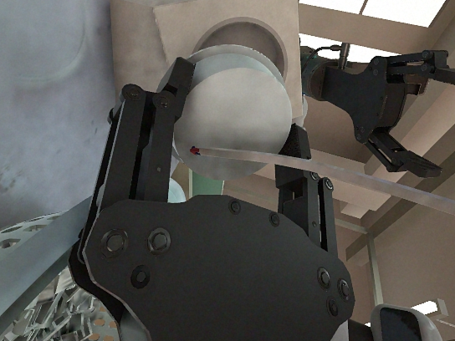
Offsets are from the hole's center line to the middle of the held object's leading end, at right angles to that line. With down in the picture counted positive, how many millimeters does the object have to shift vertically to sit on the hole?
-6.9 mm
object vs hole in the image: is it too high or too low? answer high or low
low
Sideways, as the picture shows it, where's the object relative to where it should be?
Too far left
